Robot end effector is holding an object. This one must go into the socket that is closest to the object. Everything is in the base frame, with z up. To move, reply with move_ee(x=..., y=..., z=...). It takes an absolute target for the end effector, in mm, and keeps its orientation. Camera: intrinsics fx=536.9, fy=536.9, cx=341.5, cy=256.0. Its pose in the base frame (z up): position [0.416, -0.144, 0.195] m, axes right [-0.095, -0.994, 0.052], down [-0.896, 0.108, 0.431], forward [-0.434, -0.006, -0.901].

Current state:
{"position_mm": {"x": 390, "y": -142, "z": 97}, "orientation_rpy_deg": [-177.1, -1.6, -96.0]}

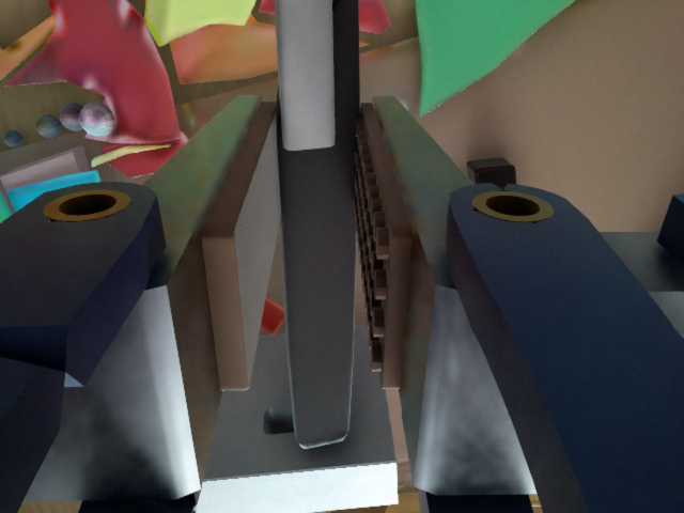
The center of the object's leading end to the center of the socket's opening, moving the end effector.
move_ee(x=389, y=-133, z=88)

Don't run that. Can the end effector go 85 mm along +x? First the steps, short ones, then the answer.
Now at {"x": 390, "y": -142, "z": 97}
Move by {"x": 85, "y": 0, "z": 0}
x: 390 + 85 = 475
y: -142 + 0 = -142
z: 97 + 0 = 97
=> move_ee(x=475, y=-142, z=97)
